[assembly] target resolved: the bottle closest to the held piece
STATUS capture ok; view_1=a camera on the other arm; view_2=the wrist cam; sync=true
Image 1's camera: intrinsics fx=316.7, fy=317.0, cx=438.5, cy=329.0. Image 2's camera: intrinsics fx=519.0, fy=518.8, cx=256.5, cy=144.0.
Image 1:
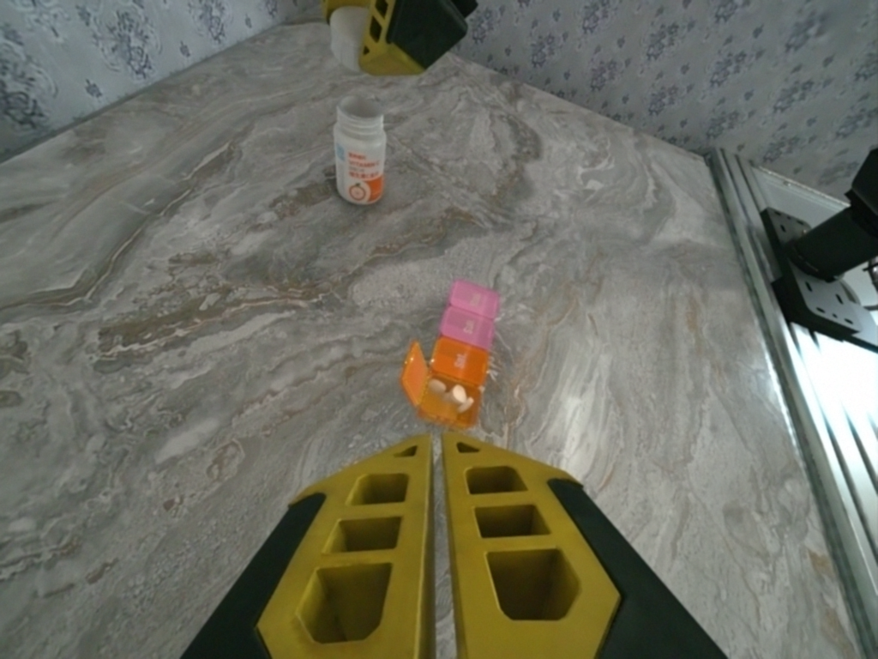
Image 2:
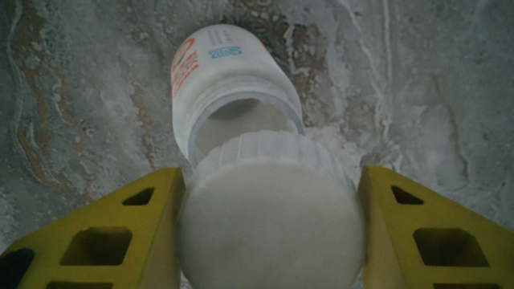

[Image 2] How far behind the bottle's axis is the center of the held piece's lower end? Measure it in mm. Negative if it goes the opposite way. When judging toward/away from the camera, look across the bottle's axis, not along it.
1

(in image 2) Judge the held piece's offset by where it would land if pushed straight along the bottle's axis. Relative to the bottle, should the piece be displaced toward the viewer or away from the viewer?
Toward the viewer

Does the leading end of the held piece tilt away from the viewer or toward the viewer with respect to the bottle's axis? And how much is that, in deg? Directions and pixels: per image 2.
8° away

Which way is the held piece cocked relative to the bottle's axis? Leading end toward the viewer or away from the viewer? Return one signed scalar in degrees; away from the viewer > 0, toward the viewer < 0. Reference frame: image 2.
8

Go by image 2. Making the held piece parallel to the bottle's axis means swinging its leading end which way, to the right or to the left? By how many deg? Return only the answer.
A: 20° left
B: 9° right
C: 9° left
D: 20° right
C

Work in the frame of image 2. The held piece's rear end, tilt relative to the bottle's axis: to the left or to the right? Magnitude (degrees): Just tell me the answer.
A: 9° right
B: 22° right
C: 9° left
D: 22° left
C
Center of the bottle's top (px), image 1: (360, 106)
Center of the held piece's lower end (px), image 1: (361, 52)
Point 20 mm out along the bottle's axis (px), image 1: (360, 77)
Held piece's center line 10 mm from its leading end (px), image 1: (362, 35)
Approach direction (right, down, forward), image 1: [-0.22, 0.49, 0.84]
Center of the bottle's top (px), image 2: (247, 148)
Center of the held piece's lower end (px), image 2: (270, 212)
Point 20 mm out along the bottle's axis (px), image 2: (259, 179)
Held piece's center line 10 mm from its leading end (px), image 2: (270, 233)
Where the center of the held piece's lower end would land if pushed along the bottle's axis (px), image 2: (248, 150)
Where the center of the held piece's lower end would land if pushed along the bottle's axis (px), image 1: (361, 106)

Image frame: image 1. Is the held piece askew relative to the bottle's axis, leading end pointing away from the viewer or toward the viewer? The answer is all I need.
Away
